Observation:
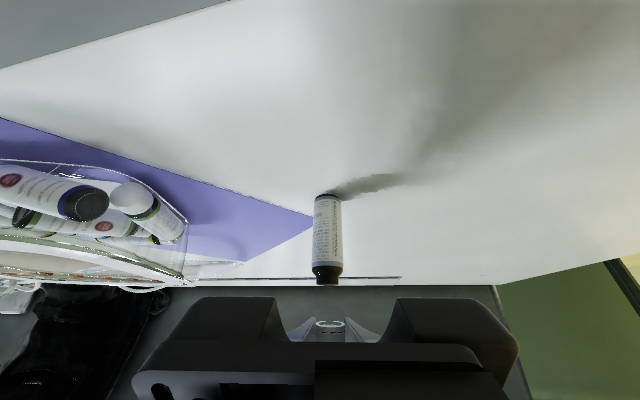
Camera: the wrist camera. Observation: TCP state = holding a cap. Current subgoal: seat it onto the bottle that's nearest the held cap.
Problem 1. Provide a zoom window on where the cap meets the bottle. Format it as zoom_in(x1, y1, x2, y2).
zoom_in(270, 250, 370, 350)
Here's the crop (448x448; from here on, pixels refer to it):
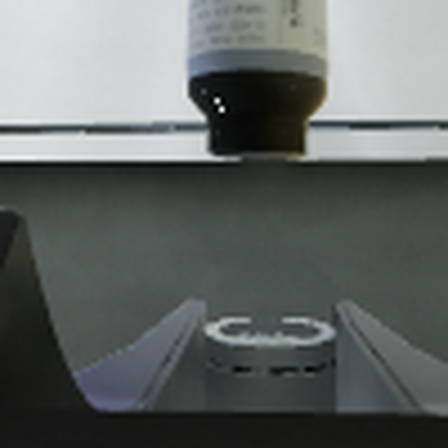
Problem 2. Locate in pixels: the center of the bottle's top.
[257, 153]
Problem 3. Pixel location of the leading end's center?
[270, 330]
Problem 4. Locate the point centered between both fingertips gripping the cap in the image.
[262, 324]
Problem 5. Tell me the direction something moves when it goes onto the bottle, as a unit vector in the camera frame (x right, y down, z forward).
[0.02, -0.87, 0.49]
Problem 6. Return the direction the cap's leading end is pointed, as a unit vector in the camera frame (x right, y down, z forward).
[0.01, -0.93, 0.36]
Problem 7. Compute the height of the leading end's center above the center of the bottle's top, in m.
0.0244
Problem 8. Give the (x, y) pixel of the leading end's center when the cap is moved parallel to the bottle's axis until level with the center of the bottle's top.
[269, 163]
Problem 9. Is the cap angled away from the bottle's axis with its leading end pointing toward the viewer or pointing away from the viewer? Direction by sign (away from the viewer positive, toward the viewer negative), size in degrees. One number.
-9
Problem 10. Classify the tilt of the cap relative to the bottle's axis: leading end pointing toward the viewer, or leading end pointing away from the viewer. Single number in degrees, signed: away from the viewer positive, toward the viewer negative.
-9
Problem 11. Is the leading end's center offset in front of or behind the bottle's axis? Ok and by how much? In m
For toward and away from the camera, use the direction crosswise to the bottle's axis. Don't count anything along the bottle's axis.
Hard to tell from this view: probably between 0.0020 m in front and 0.0210 m behind. I'd look again from closer, or from another side.
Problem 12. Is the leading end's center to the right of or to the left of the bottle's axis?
Right
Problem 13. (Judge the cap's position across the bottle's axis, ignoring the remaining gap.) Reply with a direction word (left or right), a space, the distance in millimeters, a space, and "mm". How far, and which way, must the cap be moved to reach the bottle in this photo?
left 2.0 mm
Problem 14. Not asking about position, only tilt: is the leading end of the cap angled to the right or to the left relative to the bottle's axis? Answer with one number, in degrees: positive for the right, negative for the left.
0
